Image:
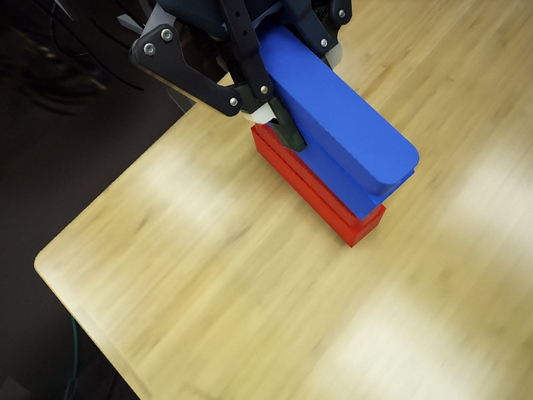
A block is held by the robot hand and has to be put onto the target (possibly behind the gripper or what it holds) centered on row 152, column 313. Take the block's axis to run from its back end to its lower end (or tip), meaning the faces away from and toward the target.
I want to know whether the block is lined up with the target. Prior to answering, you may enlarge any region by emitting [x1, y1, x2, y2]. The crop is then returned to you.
[170, 30, 410, 270]
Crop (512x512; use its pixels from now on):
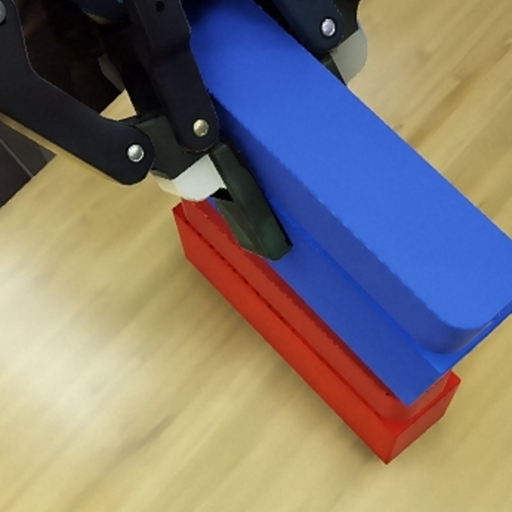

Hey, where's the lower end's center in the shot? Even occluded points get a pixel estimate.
[305, 236]

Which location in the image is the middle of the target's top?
[305, 260]

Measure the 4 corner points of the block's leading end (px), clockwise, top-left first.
[146, 138], [215, 86], [478, 344], [408, 408]

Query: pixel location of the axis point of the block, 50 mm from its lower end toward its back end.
[324, 154]

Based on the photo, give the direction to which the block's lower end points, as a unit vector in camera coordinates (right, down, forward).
[0.02, 0.28, 0.96]

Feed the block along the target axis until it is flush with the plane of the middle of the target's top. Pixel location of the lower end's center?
[305, 261]

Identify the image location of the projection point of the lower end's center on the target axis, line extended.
[305, 236]

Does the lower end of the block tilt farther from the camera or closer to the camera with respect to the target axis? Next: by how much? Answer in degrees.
Farther, 6.0°

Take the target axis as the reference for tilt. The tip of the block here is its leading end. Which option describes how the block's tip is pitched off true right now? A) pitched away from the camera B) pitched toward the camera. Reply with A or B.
A

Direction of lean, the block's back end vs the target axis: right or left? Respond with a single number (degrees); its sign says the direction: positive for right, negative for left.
6.2

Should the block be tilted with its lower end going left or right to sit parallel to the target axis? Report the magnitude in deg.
Right, 6.2°

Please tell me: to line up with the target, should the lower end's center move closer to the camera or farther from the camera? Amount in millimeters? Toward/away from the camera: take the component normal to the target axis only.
Farther, 0.1 mm

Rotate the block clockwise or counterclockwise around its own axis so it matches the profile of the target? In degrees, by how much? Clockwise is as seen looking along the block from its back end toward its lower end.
Clockwise, 1.4°
